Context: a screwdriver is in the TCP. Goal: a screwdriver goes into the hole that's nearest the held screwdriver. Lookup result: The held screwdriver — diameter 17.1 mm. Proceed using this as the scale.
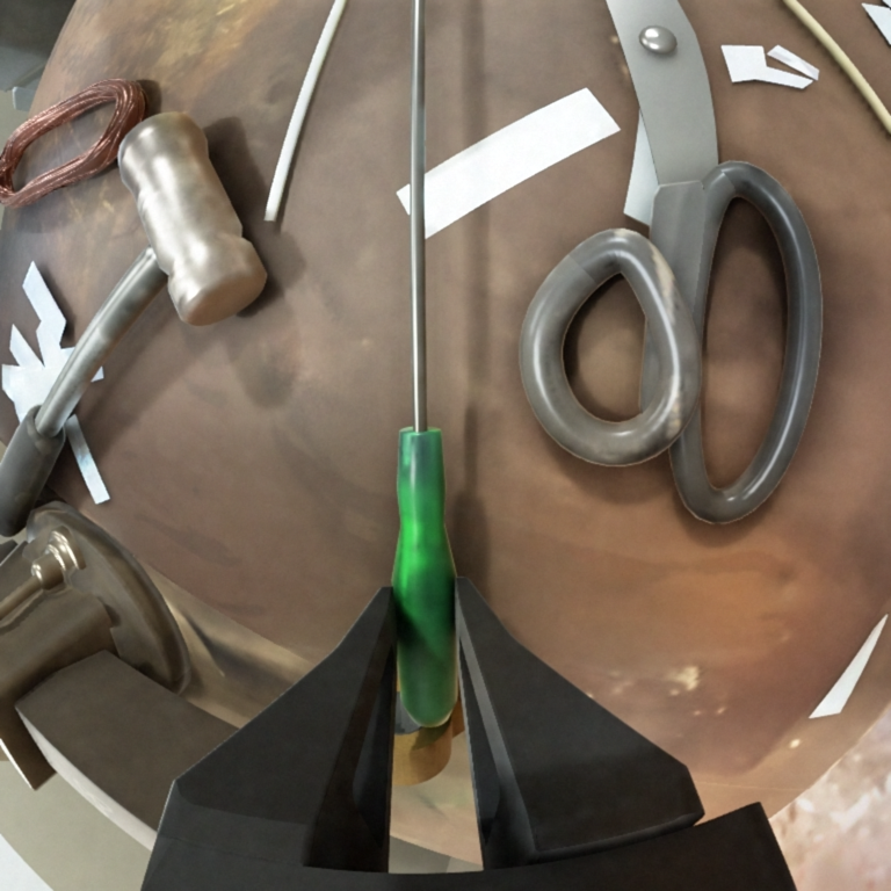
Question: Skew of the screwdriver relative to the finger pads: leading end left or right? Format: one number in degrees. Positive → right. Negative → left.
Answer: -0.6

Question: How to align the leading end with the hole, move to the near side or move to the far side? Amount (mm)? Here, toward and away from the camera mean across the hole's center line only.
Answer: 2 mm to the far side

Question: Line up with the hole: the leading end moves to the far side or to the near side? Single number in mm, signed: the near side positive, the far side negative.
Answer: -2

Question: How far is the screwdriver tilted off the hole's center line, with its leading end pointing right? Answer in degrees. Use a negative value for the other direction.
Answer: 1.0

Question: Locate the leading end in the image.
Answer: (429, 714)

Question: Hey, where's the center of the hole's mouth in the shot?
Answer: (399, 712)

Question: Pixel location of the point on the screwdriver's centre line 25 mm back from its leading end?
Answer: (427, 658)

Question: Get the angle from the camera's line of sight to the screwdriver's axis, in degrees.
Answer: 40.8

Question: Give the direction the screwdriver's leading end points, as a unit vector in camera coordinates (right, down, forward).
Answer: [0.01, 0.97, 0.26]

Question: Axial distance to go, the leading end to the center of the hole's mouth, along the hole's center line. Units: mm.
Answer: 1 mm

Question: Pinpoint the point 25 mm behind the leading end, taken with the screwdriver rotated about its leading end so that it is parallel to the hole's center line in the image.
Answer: (429, 658)

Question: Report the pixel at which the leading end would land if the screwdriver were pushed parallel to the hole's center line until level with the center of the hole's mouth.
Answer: (430, 717)

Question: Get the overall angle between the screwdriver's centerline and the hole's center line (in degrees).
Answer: 1.0
